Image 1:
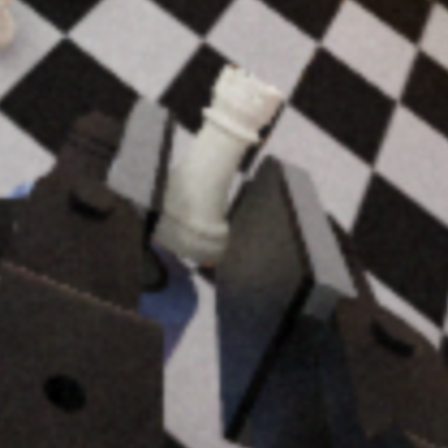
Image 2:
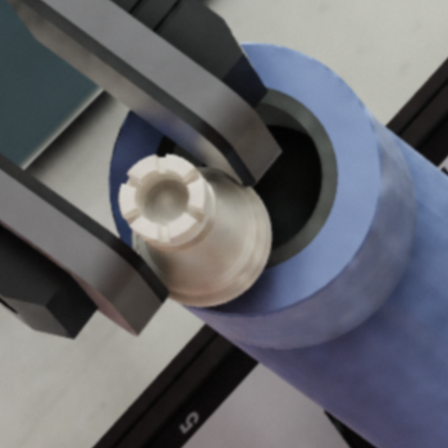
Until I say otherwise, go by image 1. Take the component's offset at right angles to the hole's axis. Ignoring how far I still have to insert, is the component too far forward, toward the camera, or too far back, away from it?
It's too far back.
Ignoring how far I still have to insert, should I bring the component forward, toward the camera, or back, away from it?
I should bring it forward.
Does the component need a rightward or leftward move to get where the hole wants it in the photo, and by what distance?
Leftward, 9 mm
